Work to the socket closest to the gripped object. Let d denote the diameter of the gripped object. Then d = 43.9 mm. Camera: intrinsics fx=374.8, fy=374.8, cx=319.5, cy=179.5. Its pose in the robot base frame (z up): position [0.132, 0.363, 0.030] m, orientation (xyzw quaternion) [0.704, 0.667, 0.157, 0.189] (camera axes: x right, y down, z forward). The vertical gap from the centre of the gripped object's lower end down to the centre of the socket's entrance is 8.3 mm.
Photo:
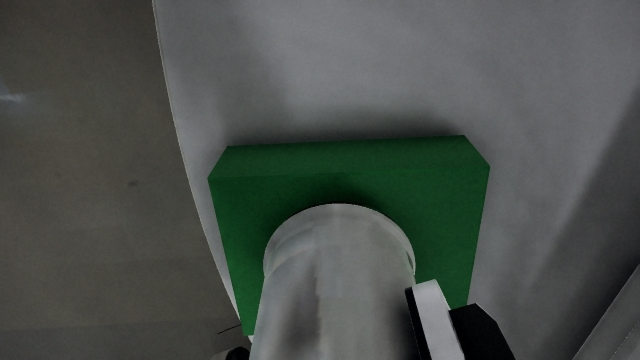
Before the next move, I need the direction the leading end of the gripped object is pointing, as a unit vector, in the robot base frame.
[-0.01, 0.00, -1.00]
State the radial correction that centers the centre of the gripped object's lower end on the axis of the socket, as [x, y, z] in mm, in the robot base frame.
[6.2, -0.1, 0.0]
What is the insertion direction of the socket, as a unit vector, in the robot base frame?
[0.00, 0.00, -1.00]
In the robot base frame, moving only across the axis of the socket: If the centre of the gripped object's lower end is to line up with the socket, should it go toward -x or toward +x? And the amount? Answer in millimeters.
+x, 6.2 mm
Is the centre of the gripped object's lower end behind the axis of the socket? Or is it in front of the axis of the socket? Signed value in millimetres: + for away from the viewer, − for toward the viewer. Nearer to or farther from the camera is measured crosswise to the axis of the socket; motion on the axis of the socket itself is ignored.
-6.2
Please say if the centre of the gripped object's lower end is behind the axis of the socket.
No
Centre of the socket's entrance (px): (338, 261)
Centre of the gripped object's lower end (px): (338, 264)
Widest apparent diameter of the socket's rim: 143 px
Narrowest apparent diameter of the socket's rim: 111 px
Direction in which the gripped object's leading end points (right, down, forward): [0.03, -0.48, 0.87]
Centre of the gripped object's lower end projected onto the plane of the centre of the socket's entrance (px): (338, 246)
